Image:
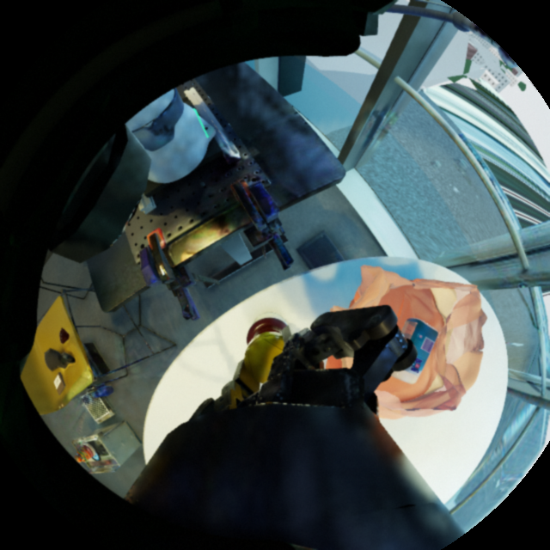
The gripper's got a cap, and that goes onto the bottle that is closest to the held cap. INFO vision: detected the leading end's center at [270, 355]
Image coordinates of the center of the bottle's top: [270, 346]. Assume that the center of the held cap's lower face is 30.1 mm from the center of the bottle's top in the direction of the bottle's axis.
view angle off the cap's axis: 21.4 deg
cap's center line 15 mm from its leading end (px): [271, 362]
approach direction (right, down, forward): [-0.02, 0.09, 1.00]

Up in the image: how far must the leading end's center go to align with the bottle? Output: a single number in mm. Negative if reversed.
0
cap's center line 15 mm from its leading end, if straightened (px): [270, 360]
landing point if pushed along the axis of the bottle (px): [270, 346]
